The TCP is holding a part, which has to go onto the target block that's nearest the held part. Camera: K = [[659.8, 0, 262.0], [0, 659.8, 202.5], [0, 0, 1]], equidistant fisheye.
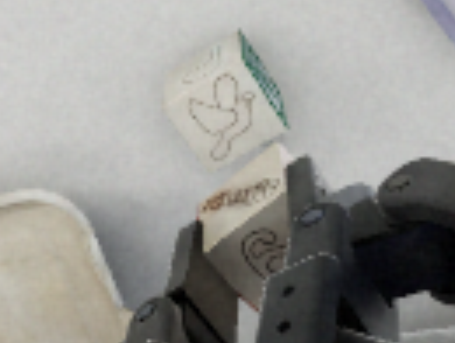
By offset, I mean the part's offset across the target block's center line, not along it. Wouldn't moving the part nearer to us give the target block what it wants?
Yes

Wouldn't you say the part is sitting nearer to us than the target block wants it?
No

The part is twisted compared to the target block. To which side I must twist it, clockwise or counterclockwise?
Clockwise

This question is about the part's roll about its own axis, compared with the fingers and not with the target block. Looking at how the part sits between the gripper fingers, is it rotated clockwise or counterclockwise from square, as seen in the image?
Counterclockwise

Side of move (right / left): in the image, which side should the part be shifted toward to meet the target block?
Left

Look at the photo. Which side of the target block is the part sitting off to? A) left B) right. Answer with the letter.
B
